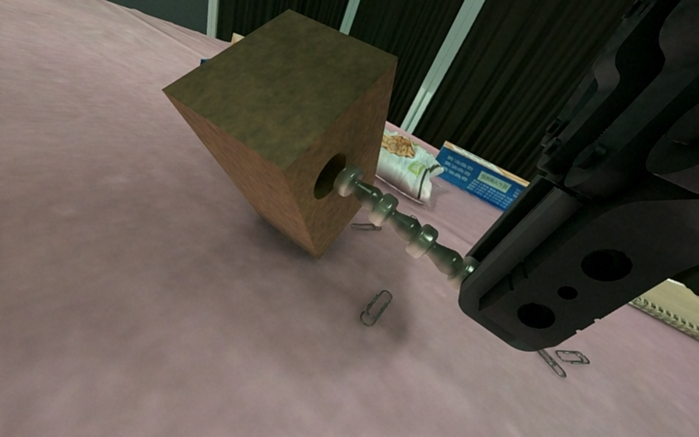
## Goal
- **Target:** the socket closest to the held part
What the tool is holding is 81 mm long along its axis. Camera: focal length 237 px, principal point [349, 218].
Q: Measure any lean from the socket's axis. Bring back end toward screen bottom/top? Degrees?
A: Toward screen top, 5°

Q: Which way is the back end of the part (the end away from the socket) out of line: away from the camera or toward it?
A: Away from the camera

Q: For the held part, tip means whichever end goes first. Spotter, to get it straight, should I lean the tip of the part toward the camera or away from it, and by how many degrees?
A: Away from the camera, 2°

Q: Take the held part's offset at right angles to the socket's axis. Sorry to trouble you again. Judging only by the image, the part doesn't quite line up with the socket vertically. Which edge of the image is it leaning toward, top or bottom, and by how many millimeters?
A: Top, 2.4 mm

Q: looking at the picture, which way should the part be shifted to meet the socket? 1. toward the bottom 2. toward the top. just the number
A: 1

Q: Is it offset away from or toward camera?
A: Away

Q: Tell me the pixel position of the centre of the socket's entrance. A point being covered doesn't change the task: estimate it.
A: [330, 176]

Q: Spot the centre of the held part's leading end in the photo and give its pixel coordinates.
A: [342, 176]

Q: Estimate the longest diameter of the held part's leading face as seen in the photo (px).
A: 33 px

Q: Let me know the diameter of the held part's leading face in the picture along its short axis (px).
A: 10 px

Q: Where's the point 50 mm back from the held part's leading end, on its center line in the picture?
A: [463, 268]

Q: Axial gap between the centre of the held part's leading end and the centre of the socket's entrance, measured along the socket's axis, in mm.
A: 1.8 mm

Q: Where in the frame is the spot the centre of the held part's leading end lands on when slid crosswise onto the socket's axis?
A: [334, 179]

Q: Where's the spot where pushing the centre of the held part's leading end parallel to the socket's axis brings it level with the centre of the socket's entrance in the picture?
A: [338, 173]

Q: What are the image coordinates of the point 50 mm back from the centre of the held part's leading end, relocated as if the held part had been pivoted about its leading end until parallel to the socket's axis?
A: [473, 257]
